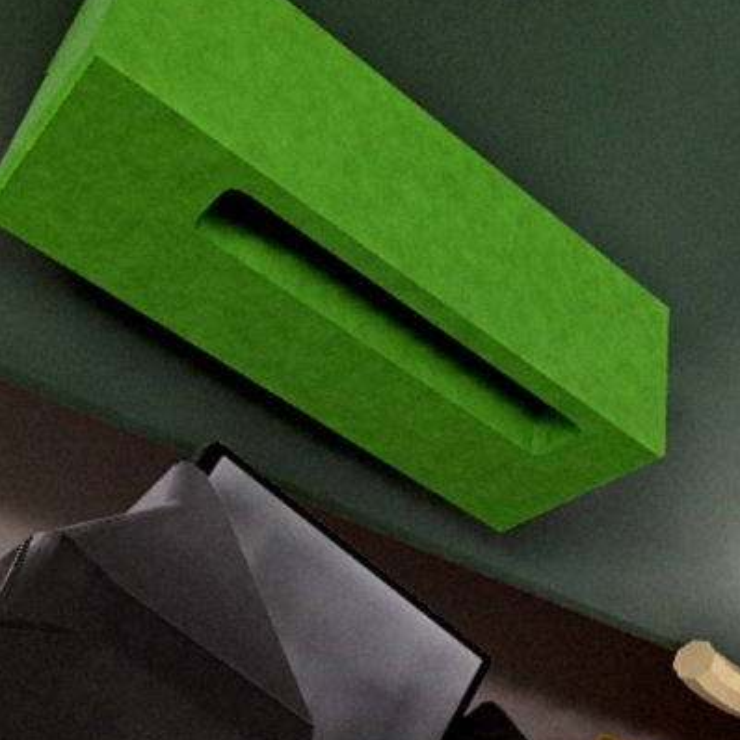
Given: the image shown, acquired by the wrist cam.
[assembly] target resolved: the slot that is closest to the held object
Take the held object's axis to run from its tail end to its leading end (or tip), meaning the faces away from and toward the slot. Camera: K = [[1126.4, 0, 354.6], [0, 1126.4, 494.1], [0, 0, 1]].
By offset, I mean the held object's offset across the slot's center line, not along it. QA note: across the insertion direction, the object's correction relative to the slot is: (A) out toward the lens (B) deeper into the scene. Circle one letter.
A
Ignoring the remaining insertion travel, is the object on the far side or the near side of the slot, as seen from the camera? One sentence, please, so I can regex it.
It is on the far side.
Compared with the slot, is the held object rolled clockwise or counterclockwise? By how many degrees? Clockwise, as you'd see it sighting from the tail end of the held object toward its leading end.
counterclockwise, 1 deg
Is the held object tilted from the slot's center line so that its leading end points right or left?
right
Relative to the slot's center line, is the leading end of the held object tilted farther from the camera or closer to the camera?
closer
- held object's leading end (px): [355, 555]
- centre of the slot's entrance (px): [401, 335]
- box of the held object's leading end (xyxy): [201, 436, 496, 658]
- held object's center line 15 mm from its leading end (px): [299, 648]
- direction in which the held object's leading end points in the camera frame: [0.49, -0.80, 0.36]
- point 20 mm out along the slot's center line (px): [373, 473]
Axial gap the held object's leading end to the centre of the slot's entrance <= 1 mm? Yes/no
no
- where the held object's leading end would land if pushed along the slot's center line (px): [369, 484]
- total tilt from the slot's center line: 21 deg
